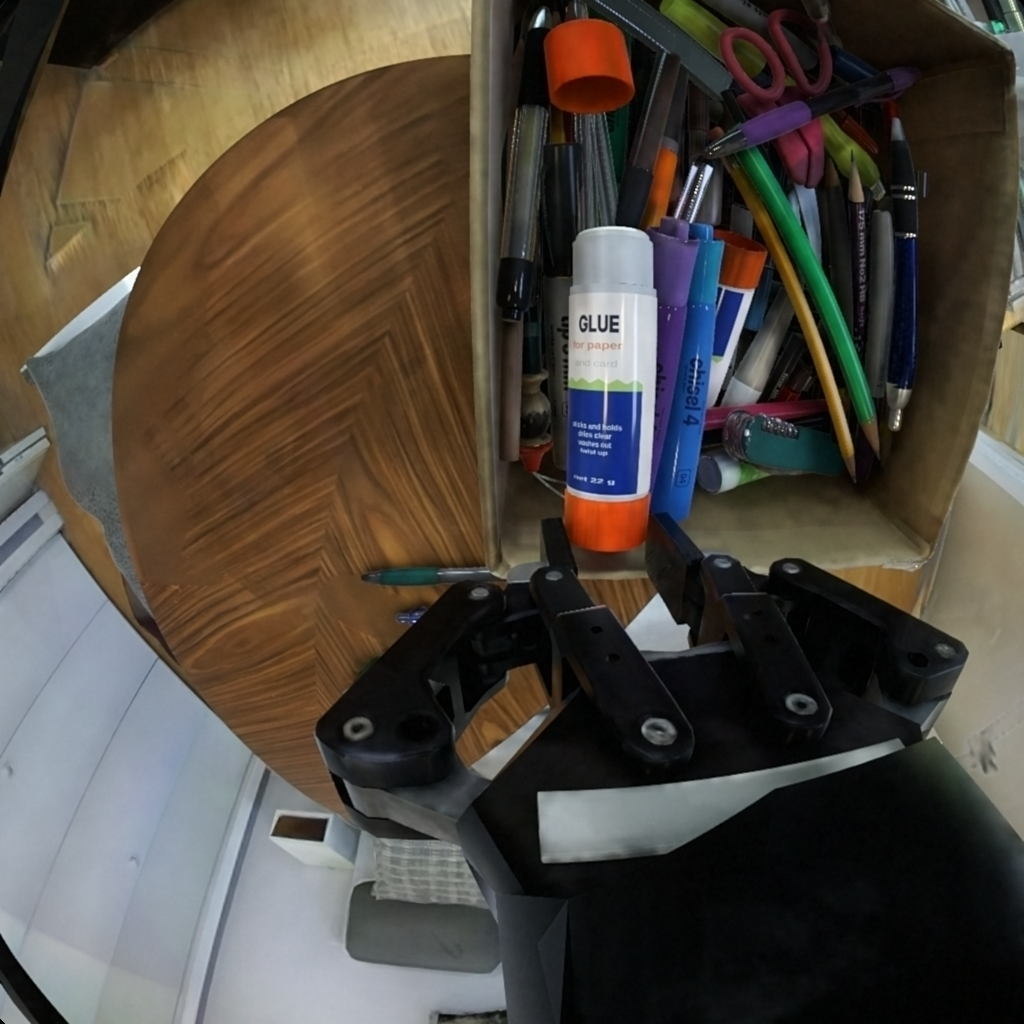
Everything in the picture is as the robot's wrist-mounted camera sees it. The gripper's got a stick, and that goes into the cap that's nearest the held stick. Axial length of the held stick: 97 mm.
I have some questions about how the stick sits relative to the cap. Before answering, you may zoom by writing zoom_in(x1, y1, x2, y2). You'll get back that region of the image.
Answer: zoom_in(430, 0, 980, 550)
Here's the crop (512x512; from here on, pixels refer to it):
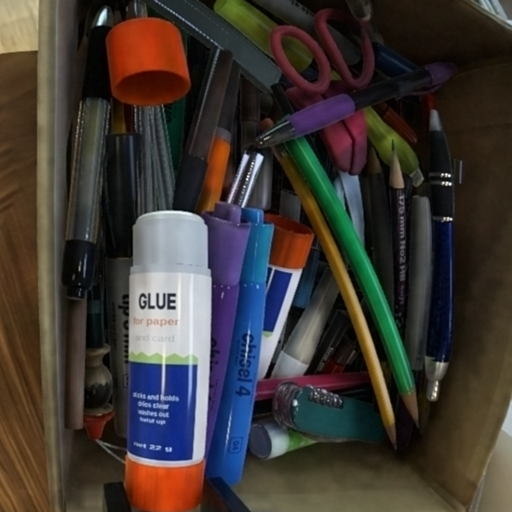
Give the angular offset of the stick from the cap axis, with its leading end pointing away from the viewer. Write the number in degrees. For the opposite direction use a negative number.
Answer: -1
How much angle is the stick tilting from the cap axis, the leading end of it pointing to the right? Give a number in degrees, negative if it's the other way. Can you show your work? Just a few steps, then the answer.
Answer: Leading end at (169, 218)
50 mm back along its center line: (171, 367)
If it were straight, that would be at (182, 367)
The difference has a component of 11.0 px to the left
At about 3.05 px/mm, that's 11.0 / 3.05 = 3.6 mm
Its back end leans asin(3.6 / 50) = 4° that way, so its leading end points to the right
Answer: 4
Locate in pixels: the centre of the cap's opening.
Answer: (151, 89)
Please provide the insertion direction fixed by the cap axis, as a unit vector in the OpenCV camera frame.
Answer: [-0.08, -0.96, -0.26]
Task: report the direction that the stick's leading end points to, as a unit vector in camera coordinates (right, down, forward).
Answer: [-0.02, -0.96, -0.28]
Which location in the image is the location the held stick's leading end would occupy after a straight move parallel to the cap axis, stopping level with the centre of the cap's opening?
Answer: (151, 88)
